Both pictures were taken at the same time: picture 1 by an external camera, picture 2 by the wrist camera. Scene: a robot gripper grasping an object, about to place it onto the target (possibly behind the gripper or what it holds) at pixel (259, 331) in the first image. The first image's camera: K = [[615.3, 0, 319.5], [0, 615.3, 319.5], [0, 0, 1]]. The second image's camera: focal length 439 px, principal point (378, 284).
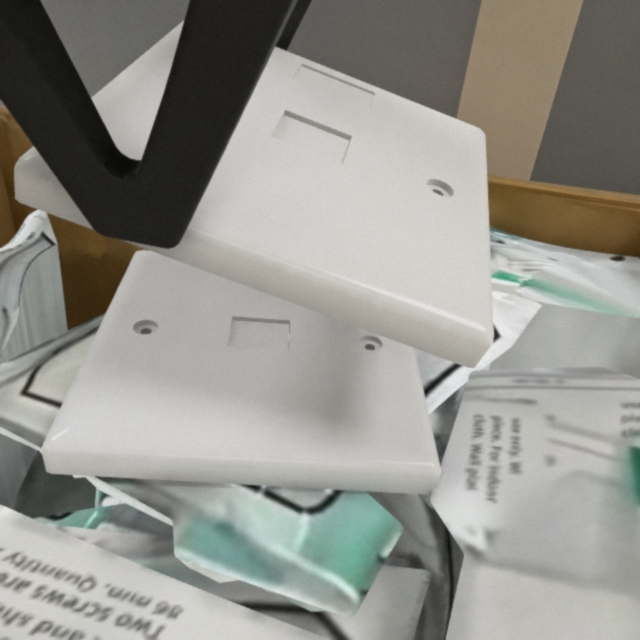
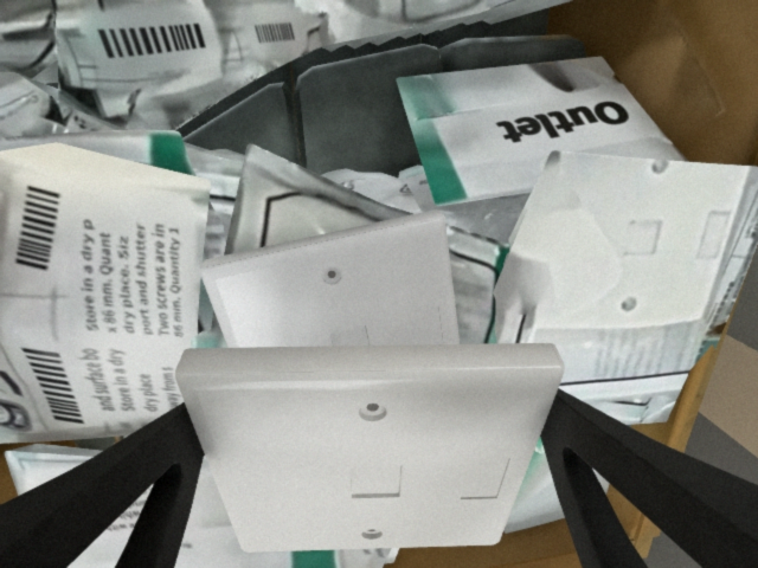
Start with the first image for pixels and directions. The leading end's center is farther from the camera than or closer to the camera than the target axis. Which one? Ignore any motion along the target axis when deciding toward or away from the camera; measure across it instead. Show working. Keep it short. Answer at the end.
The first image: leading end at (300, 171), target at (259, 331)
The second image: leading end at (371, 453), target at (351, 347)
Let g be the gap along the axis, d the offset away from the first image's camera, and s the offset to the right in the first image
s ≈ 8.2 mm
In the first image it looks 37.6 mm out along the axis: 0.81 g + 0.59 d - 0.02 s = 37.6
In the second image it looks -0.5 mm across the axis (right is positive): 1.0 d + 0.04 s = -0.5
Solving: g = 47.2 mm, d = -0.8 mm
Final answer: closer

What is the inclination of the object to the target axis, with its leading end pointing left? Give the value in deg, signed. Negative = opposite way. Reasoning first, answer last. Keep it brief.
Leading end at (300, 171)
10 mm back along its center line: (313, 133)
If it were straight, that would be at (304, 128)
The difference has a component of 9.5 px right
At about 4.49 px/mm, that's 9.5 / 4.49 = 2.1 mm
Its back end leans asin(2.1 / 10) = 12° that way, so its leading end points left
Final answer: +12

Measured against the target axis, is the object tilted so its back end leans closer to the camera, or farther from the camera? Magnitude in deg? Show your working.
If it were straight, the object would be seen about 69° from end-on
It's seen about 60° from end-on
Its back end leans 69 - 60 = 9° closer to the camera, so its leading end points farther from the camera
Final answer: closer, 9°

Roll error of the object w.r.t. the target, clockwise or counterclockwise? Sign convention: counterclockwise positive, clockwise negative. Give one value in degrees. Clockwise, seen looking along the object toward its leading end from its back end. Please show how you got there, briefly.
Across its leading end, its midline runs from (118, 101) to (475, 238)
Matched to the target, that would run from (106, 115) to (473, 221)
So it's rolled about 10° clockwise
Final answer: -10
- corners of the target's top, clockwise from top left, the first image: (137, 247), (394, 265), (438, 455), (45, 434)
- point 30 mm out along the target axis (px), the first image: (263, 234)
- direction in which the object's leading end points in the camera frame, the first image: [-0.30, 0.68, 0.67]
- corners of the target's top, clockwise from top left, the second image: (203, 271), (444, 217), (467, 407), (273, 458)
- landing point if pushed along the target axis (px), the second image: (354, 365)
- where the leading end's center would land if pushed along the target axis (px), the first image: (288, 335)

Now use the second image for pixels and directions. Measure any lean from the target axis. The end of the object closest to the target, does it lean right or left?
It leans right.

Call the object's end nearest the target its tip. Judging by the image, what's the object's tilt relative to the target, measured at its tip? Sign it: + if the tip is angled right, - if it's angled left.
9°

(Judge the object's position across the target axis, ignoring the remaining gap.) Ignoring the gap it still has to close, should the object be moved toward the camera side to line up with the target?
Yes

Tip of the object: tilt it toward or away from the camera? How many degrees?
Away, 13°

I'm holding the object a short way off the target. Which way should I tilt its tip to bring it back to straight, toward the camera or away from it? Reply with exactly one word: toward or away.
away
